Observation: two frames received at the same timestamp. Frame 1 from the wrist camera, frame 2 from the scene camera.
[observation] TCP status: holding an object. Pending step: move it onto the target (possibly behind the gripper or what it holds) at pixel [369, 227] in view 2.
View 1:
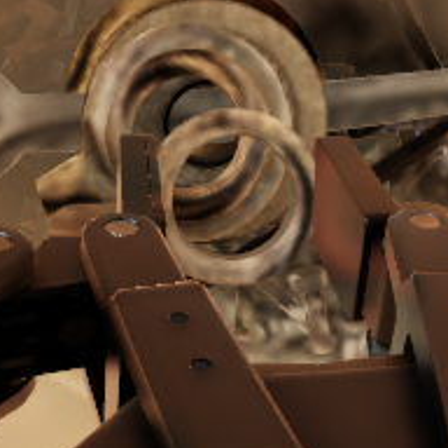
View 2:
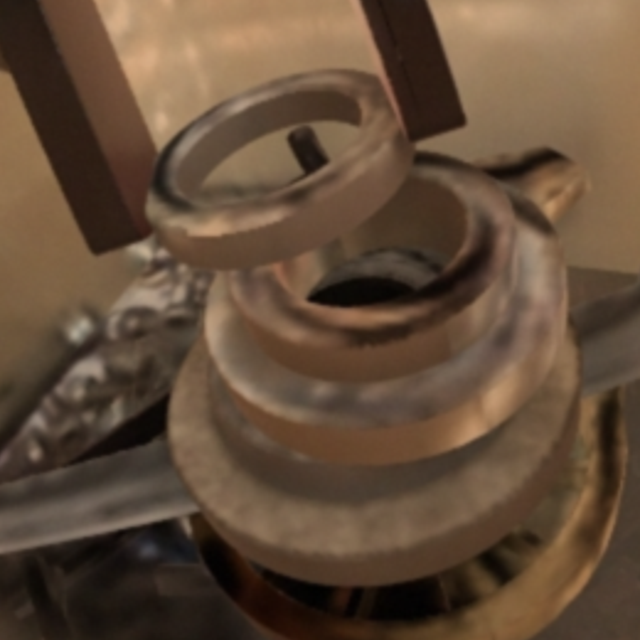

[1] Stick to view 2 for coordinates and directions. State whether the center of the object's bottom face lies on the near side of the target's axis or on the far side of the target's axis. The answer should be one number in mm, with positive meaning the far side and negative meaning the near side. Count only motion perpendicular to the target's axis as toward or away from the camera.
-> 13
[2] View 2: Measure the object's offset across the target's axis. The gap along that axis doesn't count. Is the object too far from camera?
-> Yes
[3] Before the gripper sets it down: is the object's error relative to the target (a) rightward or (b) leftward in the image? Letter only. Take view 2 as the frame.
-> b
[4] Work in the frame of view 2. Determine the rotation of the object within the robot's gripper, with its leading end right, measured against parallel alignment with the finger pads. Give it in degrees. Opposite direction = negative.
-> 0.2
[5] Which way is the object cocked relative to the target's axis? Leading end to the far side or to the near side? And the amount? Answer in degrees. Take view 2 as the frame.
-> Far side, 0.4°
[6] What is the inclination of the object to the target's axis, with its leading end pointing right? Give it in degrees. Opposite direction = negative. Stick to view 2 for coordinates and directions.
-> 4.0
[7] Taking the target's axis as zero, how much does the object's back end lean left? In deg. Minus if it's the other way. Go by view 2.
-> 4.0
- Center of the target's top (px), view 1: (186, 136)
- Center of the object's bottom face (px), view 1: (230, 195)
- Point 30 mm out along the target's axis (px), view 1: (192, 146)
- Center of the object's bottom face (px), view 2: (281, 174)
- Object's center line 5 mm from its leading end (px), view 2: (267, 143)
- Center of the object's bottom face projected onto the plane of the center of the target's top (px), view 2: (288, 194)
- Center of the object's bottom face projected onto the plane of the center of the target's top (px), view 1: (229, 193)
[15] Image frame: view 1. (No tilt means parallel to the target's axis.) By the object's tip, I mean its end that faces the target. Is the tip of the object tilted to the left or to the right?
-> The tip is tilted to the left.
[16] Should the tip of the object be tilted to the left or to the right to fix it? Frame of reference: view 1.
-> The tip should be tilted to the right.
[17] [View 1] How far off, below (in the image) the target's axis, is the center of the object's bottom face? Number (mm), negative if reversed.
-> 12
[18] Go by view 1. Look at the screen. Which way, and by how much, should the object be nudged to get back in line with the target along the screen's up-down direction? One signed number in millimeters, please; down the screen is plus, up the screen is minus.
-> -12 mm
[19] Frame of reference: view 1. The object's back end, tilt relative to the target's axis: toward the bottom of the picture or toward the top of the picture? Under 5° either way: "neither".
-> neither
